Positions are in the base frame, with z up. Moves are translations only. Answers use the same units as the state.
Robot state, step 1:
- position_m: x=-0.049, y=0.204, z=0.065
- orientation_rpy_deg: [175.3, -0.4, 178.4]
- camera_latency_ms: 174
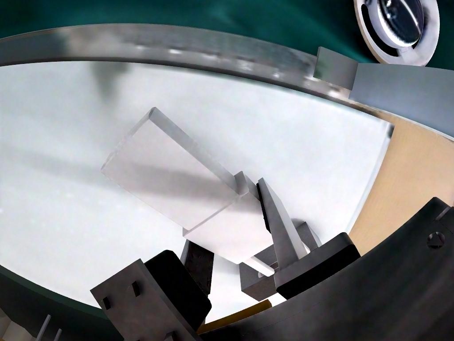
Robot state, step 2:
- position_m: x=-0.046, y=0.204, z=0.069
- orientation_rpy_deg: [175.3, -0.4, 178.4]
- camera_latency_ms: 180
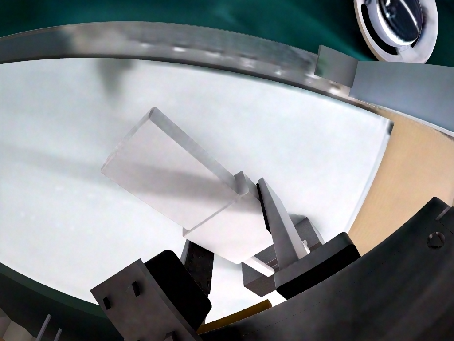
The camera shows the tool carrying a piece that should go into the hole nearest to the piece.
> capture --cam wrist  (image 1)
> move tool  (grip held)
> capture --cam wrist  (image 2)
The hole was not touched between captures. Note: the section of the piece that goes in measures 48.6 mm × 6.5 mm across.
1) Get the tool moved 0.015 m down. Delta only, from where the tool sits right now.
x=0.000, y=0.000, z=-0.015
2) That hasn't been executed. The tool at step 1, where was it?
x=-0.049, y=0.204, z=0.065
